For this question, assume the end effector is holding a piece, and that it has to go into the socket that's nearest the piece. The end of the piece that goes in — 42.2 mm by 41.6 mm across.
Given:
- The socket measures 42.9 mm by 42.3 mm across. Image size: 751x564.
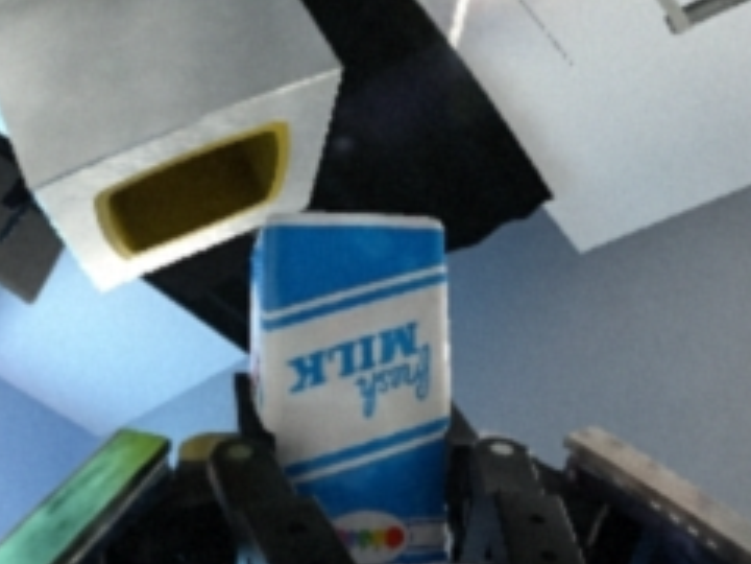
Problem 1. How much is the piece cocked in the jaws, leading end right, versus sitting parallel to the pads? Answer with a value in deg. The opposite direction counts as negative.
0

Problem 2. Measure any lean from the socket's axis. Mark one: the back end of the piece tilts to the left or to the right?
left

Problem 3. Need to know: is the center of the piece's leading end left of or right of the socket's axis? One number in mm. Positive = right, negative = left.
26.1

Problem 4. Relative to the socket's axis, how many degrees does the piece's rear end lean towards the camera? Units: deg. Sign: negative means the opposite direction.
-1

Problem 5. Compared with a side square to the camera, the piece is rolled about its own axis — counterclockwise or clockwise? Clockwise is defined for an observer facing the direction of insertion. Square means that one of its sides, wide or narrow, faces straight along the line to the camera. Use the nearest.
Clockwise
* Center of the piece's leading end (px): (338, 235)
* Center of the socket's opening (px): (196, 196)
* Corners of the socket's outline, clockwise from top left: (98, 195), (282, 122), (272, 199), (127, 259)
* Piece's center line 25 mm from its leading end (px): (342, 342)
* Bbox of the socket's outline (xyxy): [98, 122, 282, 259]
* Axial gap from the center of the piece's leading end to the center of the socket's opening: 22.8 mm
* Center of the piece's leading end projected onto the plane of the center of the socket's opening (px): (297, 154)
